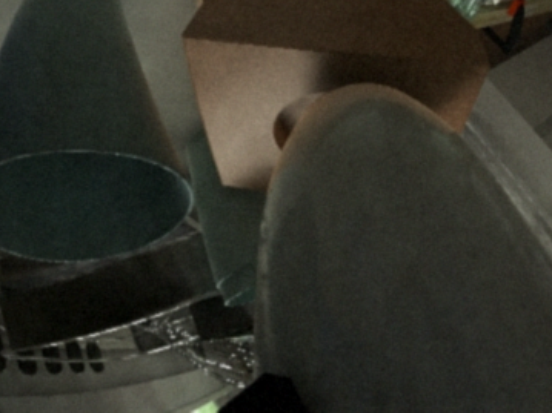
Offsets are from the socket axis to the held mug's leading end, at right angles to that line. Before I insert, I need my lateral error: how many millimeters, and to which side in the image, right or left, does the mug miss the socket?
11 mm, right
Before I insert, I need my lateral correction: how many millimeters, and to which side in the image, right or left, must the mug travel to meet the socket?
11 mm, left
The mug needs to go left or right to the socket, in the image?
Left
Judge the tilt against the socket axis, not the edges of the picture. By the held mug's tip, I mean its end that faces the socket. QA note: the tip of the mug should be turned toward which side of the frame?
Right
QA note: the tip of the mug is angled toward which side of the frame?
Left
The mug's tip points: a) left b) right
a
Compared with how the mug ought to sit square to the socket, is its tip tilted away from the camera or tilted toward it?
Away from the camera
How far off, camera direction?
18 mm too close to the camera.
